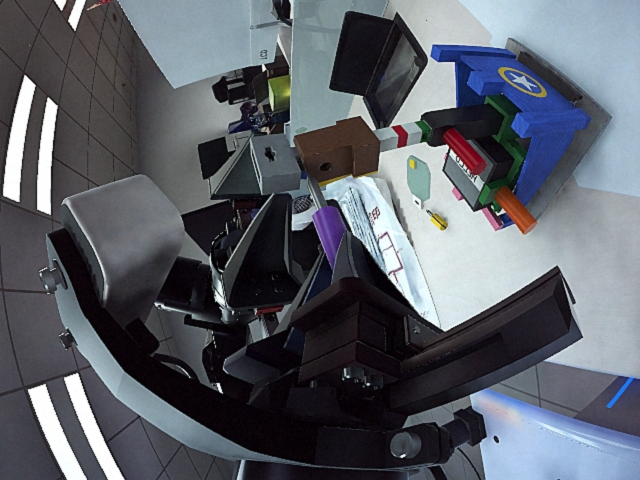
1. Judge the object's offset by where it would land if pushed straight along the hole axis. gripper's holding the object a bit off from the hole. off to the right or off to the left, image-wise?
to the left
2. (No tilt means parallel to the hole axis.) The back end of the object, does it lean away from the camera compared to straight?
Yes
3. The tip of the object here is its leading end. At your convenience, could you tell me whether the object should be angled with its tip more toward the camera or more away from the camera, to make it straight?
Away
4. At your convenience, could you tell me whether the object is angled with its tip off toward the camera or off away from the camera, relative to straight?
Toward
